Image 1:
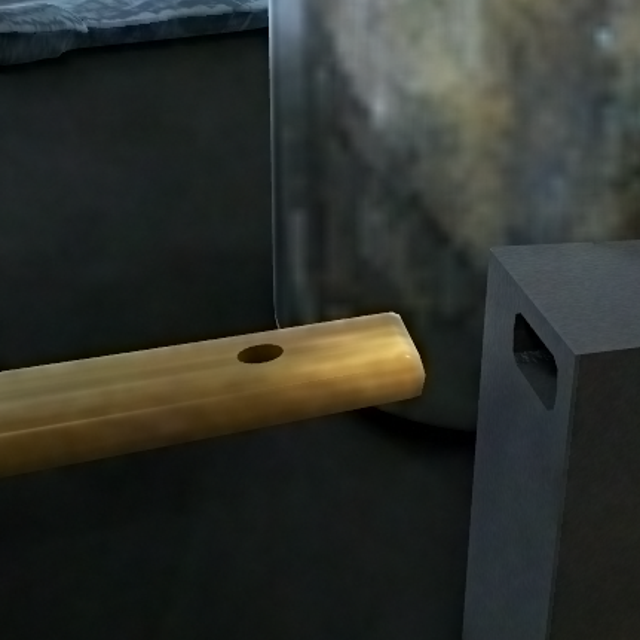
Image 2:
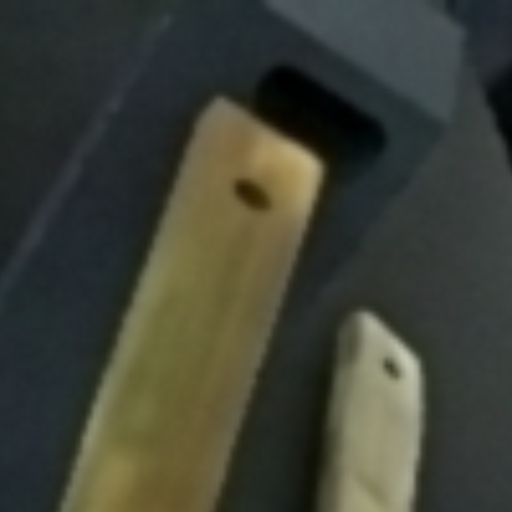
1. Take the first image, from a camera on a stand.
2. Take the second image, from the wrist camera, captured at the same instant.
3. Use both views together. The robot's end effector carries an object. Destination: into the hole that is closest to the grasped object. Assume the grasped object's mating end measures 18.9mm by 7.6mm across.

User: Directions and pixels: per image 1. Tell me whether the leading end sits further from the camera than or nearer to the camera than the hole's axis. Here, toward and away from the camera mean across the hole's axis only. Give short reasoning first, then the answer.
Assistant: Image 1: leading end at (413,350), hole at (533,360)
Image 2: leading end at (260,146), hole at (314,127)
Let g be the gap along the axis, d the offset away from image 1's camera, and s the offset downward in image 1
s ≈ -3.6 mm
In image 1 it looks 17.5 mm out along the axis: 0.95 g + 0.32 d = 17.5
In image 2 it looks -6.5 mm across the axis (right is positive): -1.0 d + 0.09 s = -6.5
Solving: g = 16.3 mm, d = 6.2 mm
Final answer: further

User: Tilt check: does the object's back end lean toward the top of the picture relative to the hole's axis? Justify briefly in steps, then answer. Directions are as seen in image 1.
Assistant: Leading end at (413,350)
30 mm back along its center line: (178,389)
If it were straight, that would be at (176,376)
The difference has a component of 13.2 px toward the bottom of the picture
At about 7.55 px/mm, that's 13.2 / 7.55 = 1.7 mm
Its back end leans asin(1.7 / 30) = 3° that way, so its leading end points toward the top of the picture
Final answer: no

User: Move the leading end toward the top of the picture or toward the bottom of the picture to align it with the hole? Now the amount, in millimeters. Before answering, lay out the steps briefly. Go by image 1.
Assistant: Leading end at (413,350), hole at (533,360)
Gap along the axis ≈ 16.4 mm
Pushed straight in, it lands at (519,339)
Its miss has a component of 22.4 px toward the top of the picture
Scale that way ≈ 6.3 px/mm
Offset = 22.4 / 6.3 = 3.6 mm
Final answer: 3.6 mm down

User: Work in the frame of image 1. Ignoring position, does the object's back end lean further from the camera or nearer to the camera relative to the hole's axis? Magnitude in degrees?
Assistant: 2° further

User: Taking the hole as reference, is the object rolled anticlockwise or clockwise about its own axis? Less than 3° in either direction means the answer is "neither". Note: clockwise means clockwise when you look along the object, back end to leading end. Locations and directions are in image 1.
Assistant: neither

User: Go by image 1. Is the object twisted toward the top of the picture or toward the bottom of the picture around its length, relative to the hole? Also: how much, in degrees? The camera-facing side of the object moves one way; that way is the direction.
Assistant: 1° up
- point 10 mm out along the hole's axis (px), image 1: (468,368)
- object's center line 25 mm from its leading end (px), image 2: (229,237)
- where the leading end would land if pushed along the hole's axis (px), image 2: (274,99)

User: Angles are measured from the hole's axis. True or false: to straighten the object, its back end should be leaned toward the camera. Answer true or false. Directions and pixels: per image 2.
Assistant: true

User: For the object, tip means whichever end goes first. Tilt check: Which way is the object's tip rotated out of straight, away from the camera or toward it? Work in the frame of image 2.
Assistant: The tip is rotated 4° toward the camera.

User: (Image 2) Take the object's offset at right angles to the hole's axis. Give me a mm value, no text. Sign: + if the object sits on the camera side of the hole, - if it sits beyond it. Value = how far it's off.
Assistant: 2.8
